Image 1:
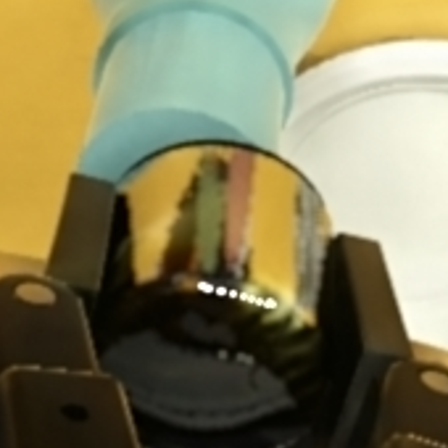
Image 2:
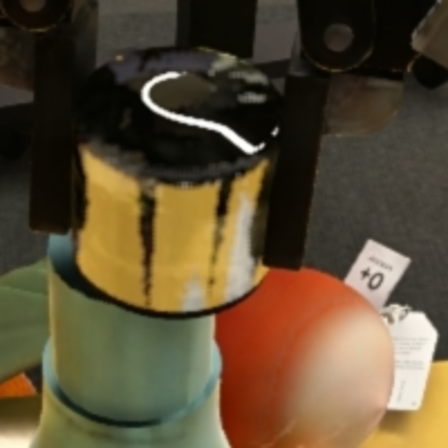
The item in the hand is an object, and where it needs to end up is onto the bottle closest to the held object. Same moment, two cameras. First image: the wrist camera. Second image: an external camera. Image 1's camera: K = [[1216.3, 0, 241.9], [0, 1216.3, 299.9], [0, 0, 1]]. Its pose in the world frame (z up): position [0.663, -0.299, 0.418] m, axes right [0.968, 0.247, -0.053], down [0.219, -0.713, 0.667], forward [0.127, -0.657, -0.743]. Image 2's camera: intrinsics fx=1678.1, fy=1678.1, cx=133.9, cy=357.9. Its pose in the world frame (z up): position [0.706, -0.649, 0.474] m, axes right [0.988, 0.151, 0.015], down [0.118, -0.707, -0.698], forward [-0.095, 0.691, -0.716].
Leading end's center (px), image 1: (217, 231)
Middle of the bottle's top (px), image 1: (175, 194)
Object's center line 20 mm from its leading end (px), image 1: (207, 316)
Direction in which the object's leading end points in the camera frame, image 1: [0.05, -0.66, 0.75]
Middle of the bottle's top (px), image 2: (132, 246)
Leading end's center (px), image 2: (172, 251)
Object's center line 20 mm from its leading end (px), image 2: (175, 167)
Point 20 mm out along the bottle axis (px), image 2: (134, 163)
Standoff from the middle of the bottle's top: 2.7 mm
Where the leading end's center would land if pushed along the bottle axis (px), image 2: (171, 262)
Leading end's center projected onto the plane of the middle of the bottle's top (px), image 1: (218, 221)
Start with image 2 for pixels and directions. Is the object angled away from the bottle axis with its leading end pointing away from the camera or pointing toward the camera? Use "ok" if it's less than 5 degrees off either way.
ok
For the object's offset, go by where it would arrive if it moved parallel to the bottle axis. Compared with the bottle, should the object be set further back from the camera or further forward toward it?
Further back
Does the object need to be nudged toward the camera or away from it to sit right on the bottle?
Away from it
